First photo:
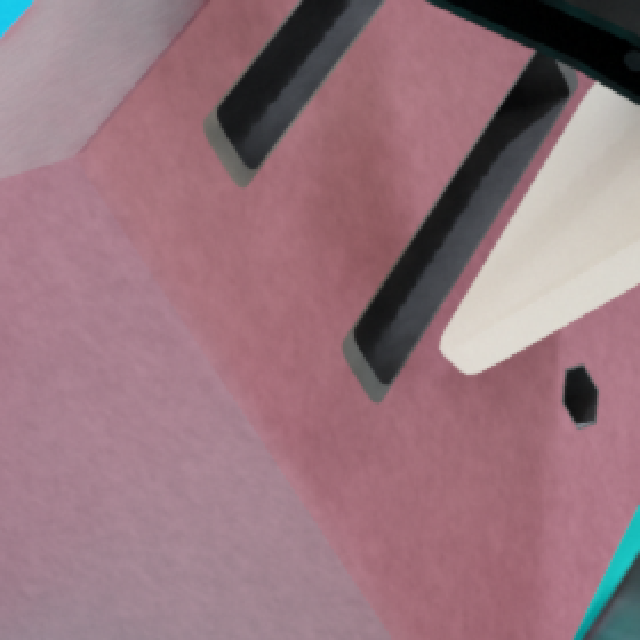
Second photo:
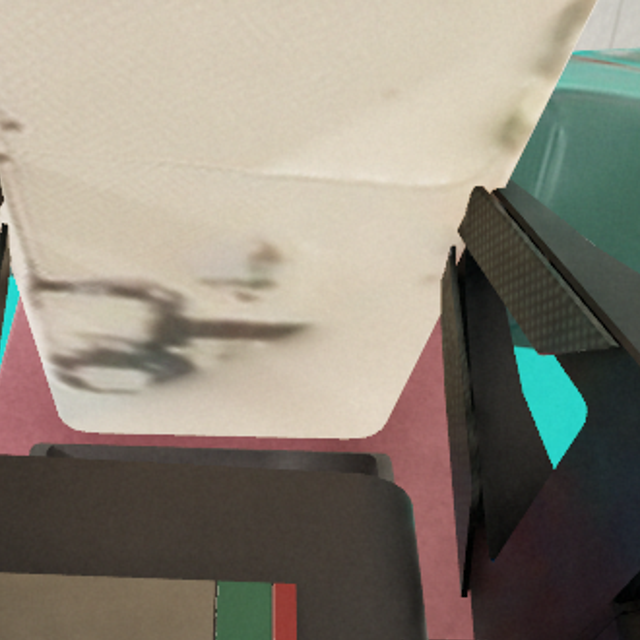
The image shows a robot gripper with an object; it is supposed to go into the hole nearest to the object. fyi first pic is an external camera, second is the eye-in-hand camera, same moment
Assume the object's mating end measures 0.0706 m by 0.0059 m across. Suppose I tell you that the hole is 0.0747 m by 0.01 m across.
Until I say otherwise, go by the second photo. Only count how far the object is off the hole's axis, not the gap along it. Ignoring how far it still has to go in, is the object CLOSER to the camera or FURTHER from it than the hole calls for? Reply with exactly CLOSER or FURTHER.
FURTHER
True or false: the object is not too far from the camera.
False
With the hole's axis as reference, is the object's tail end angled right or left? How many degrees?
1° right
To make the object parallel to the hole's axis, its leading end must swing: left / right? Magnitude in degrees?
1° right
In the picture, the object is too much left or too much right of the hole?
Too much right
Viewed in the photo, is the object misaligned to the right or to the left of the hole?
Right
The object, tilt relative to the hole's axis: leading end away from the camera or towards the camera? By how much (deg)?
18° away
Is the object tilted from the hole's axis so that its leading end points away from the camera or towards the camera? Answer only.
Away
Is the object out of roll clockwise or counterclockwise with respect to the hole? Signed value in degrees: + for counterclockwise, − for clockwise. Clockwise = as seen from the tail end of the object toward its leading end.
1
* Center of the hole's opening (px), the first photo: (469, 204)
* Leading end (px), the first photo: (526, 224)
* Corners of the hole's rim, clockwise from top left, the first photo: (543, 39), (572, 91), (385, 390), (350, 334)
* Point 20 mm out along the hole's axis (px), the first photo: (587, 175)
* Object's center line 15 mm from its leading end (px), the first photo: (598, 178)
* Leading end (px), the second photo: (224, 426)
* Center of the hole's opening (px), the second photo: (214, 465)
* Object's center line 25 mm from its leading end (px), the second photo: (230, 370)
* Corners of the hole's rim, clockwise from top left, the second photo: (47, 444), (375, 454), (380, 487), (40, 478)
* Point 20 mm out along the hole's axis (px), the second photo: (217, 402)
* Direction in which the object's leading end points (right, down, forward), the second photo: [-0.12, 0.45, 0.89]
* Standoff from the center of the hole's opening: 8.5 mm
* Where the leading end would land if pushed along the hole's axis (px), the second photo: (223, 451)
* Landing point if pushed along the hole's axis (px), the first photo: (478, 235)
